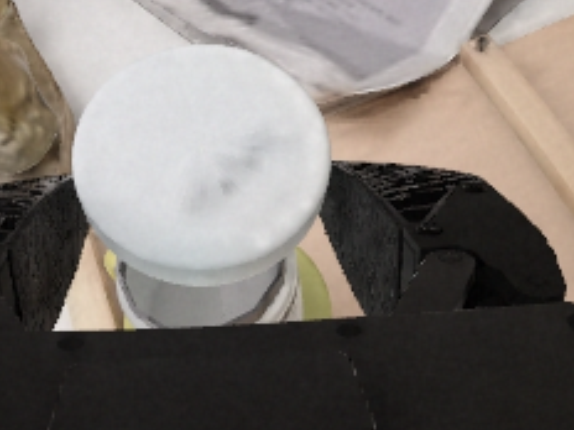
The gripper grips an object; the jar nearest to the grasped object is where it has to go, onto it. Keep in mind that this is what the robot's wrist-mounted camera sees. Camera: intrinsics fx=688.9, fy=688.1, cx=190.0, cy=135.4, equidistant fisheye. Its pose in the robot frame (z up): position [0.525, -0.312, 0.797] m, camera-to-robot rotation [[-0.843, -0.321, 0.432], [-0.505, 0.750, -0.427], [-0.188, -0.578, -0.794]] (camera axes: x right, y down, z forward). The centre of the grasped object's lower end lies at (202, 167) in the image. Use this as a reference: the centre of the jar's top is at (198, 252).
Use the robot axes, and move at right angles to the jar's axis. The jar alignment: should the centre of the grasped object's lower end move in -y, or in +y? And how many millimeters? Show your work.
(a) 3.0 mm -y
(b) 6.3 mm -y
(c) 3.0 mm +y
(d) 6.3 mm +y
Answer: Move right ≈ -8.7 mm, along [-0.67, -0.74, 0.00]
Move away from the camera ≈ 5.2 mm, along [0.74, -0.67, 0.00]
y: -8.7 × -0.74 + 5.2 × -0.67 = 3.0 mm
Answer: c
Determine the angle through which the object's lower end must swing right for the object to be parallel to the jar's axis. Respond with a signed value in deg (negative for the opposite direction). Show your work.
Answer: Lower end at (202, 167)
10 mm back along its center line: (201, 146)
If it were straight, that would be at (194, 143)
The difference has a component of 5.3 px right
At about 4.43 px/mm, that's 5.3 / 4.43 = 1.2 mm
Its top leans asin(1.2 / 10) = 7° that way, so its lower end points left
Answer: 7
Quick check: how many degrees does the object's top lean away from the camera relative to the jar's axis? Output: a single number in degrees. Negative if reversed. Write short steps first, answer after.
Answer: Lower end at (202, 167)
10 mm back along its center line: (201, 146)
If it were straight, that would be at (194, 143)
The difference has a component of 4.6 px towards the camera
At about 3.56 px/mm, that's 4.6 / 3.56 = 1.3 mm
Its top leans asin(1.3 / 10) = 7° that way, so its lower end points away from the camera
Answer: -7
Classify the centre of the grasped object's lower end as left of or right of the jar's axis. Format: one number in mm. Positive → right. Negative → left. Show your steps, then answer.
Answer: Lower end at (202, 167), jar at (198, 252)
Gap along the axis ≈ 49.8 mm
Pushed straight on, it lands at (230, 257)
Its miss has a component of 28.9 px right
Scale that way ≈ 3.33 px/mm
Offset = 28.9 / 3.33 = 8.7 mm
Answer: 8.7
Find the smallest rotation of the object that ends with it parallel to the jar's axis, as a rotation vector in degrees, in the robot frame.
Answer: [0, 10, 0]
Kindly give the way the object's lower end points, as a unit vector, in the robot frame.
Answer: [0.18, 0.00, -0.98]
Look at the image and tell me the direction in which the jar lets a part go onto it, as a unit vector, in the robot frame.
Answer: [0.00, 0.00, -1.00]
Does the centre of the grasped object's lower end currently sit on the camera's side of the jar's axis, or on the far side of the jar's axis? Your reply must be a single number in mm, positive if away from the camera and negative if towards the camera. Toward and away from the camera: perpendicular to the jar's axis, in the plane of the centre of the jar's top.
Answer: -5.2
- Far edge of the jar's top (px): (174, 184)
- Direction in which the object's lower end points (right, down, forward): [0.04, 0.51, 0.86]
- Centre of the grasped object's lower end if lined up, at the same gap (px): (162, 163)
